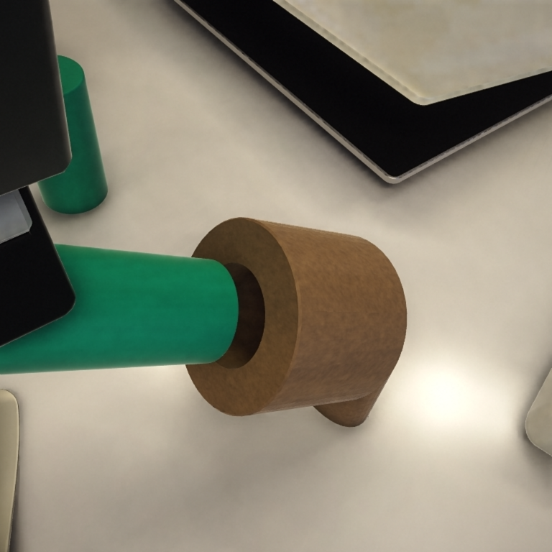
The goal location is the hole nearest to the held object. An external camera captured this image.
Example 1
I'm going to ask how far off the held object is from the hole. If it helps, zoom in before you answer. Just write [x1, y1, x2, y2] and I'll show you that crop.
[30, 180, 340, 490]
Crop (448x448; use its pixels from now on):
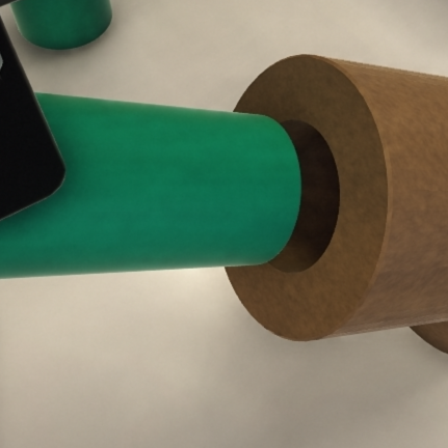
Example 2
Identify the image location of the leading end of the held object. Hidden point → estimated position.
x=255, y=189
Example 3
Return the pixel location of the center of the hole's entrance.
x=289, y=195
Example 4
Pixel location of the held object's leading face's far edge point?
x=214, y=189
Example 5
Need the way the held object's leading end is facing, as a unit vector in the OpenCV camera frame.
[0.74, 0.06, 0.67]
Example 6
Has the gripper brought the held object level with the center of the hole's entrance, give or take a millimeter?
No
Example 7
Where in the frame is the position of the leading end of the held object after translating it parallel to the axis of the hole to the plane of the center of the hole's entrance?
x=279, y=189
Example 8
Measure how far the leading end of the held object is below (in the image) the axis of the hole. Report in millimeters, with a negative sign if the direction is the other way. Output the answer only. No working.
-1.1
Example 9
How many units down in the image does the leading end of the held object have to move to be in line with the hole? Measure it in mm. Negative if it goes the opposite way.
1.1
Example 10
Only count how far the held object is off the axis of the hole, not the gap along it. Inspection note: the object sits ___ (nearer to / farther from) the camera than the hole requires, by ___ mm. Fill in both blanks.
Farther from, 3.1 mm
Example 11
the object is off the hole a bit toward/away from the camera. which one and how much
away, 3.1 mm
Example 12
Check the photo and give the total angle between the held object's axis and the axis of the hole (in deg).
0
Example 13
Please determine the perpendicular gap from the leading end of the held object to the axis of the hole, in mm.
3.3
